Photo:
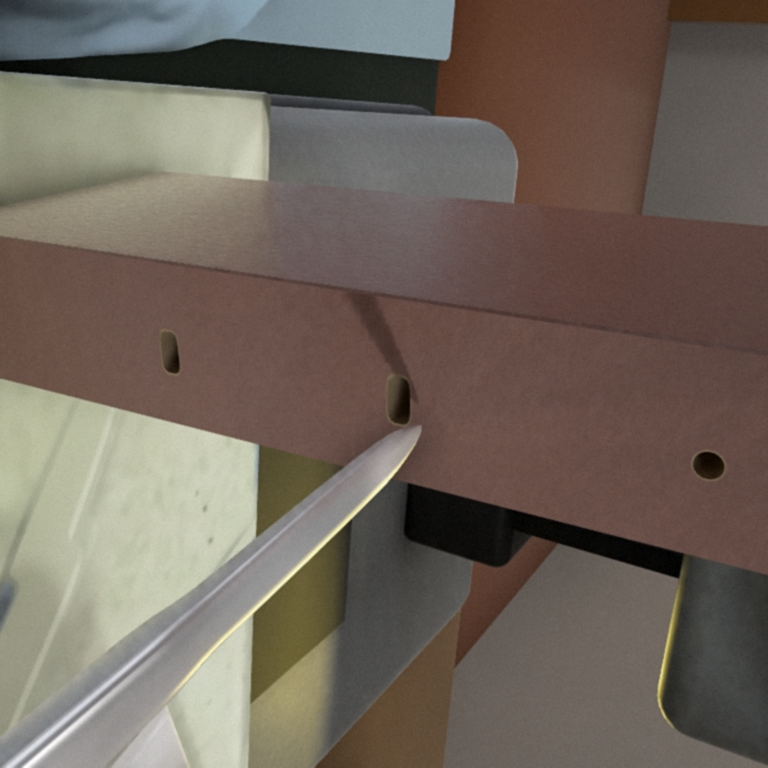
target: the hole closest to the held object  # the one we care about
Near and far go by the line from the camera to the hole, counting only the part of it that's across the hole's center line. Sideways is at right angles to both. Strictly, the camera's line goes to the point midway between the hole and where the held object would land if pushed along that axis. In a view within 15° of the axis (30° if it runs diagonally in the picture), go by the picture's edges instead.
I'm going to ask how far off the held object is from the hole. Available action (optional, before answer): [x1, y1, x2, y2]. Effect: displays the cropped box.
[300, 350, 500, 550]
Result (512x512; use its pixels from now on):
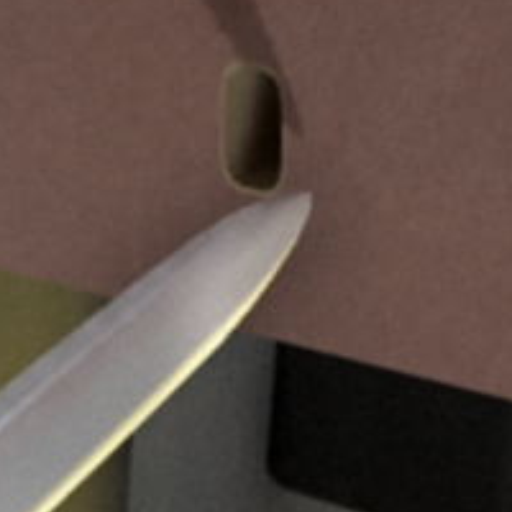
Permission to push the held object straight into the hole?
No. Tilt the held object's rear end 7° further from the camera, pivoting on its leading end. Shift the held object 4.4 mm toward the top of the picture and 1.8 mm further from the camera. Then guide it straight in.
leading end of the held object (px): (308, 200)
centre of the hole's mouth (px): (252, 129)
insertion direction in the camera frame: [0.49, -0.34, 0.81]
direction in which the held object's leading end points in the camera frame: [0.40, -0.28, 0.87]
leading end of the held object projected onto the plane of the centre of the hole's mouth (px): (331, 181)
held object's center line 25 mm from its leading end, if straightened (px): (21, 441)
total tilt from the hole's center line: 7°
